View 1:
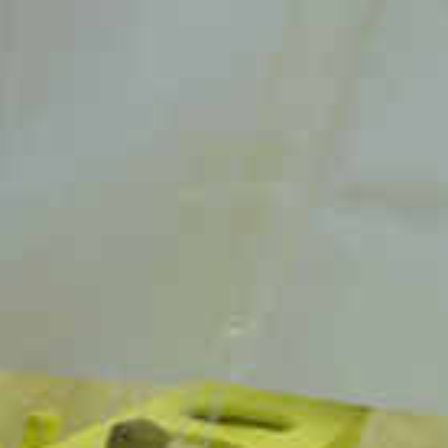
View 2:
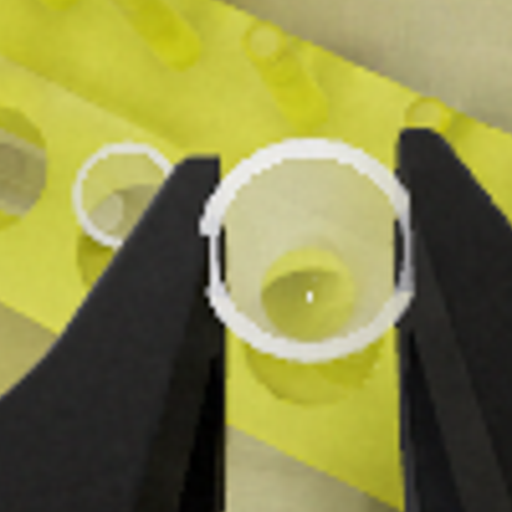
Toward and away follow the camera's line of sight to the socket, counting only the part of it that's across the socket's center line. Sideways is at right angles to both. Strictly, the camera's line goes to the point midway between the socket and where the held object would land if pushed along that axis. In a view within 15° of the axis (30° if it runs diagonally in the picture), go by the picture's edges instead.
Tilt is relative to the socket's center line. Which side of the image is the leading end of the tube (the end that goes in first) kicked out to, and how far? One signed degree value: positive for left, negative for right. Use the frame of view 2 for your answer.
6.2°
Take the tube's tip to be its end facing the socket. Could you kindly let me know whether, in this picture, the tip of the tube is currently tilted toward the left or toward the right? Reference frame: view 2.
The tip is tilted toward the left.
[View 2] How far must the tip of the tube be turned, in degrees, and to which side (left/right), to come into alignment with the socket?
6.2 degrees, right
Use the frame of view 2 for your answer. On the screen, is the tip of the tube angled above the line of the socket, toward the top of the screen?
Yes
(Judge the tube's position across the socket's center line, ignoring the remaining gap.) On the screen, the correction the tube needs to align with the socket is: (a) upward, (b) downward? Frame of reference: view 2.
(b) downward
